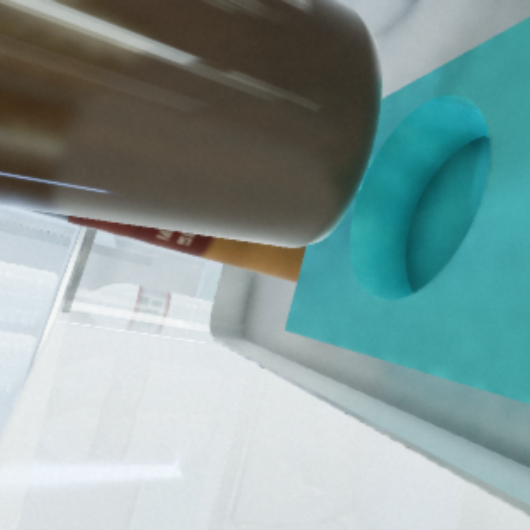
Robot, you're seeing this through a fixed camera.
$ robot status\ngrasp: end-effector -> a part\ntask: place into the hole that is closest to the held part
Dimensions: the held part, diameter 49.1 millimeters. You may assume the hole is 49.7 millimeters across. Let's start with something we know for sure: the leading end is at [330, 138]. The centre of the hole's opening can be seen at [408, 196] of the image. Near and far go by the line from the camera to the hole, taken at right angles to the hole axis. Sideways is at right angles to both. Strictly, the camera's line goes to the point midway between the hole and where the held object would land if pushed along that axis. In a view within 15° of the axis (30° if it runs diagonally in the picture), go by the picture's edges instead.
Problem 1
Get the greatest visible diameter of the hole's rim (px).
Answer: 219 px

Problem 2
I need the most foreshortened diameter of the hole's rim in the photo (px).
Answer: 116 px

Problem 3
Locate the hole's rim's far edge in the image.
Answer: [366, 174]

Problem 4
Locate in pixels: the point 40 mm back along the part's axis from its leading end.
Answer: [102, 66]

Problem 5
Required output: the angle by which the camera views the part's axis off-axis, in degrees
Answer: 68°

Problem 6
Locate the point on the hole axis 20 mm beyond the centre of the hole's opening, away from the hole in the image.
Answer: [333, 160]

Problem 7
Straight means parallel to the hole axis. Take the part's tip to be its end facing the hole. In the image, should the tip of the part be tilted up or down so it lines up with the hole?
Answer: down

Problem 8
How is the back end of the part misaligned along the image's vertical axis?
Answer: Tilted down

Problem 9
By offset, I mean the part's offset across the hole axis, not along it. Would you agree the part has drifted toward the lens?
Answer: No

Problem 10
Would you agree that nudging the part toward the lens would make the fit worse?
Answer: No
